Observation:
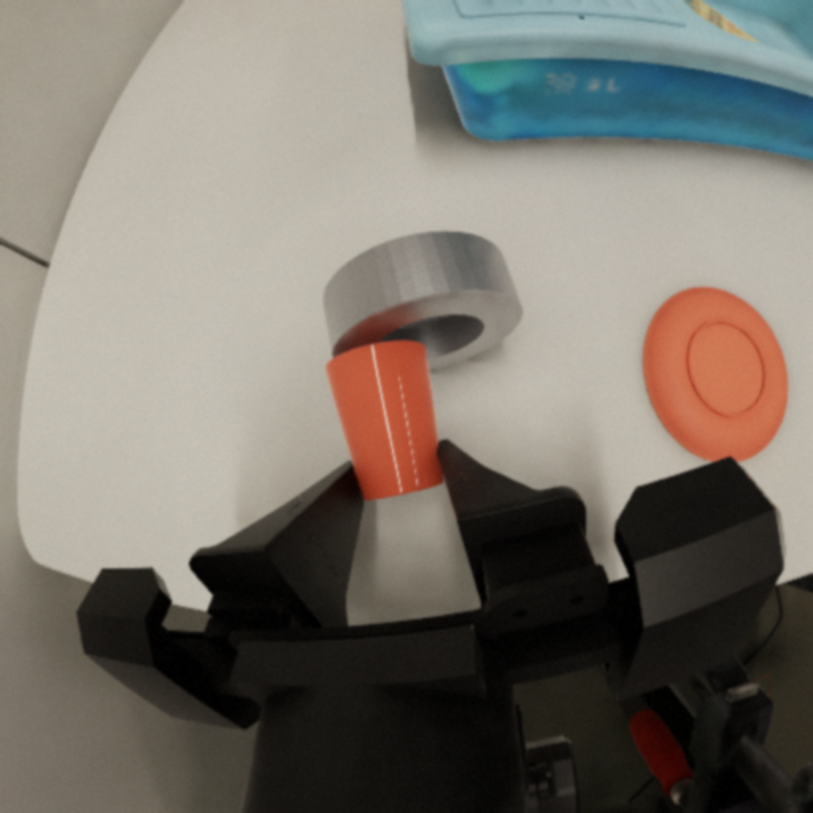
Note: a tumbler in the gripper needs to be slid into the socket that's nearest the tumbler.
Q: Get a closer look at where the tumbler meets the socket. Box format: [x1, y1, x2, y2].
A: [190, 150, 550, 510]
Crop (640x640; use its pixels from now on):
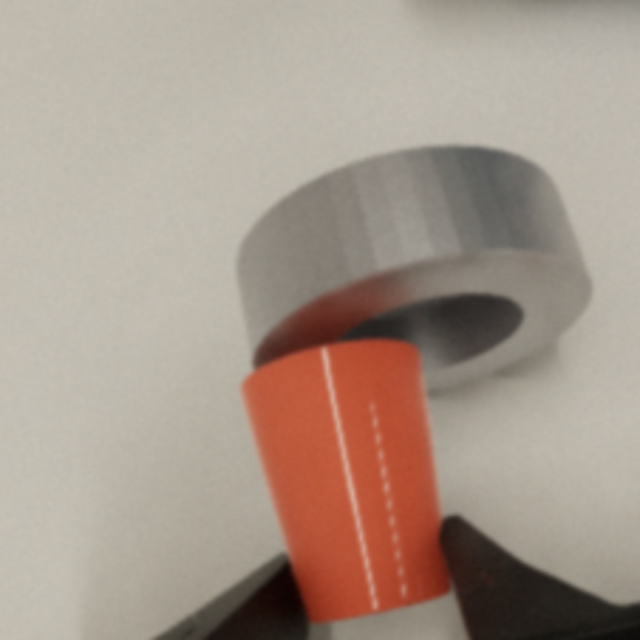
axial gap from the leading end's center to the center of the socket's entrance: 3 mm
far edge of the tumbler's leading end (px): (340, 393)
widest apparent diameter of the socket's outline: 201 px
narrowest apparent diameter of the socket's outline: 71 px
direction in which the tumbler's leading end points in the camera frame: [-0.21, -0.96, 0.15]

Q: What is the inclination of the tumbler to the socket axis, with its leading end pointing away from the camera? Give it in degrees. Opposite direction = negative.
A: -3.9

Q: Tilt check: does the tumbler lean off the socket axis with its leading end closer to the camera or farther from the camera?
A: closer
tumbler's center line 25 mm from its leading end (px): (353, 481)
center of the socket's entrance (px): (426, 340)
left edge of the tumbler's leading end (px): (241, 393)

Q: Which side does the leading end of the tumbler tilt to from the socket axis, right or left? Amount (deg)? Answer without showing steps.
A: 0.6° right

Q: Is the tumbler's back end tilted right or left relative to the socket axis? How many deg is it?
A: 0.6° left
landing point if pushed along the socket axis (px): (327, 361)
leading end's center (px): (329, 372)
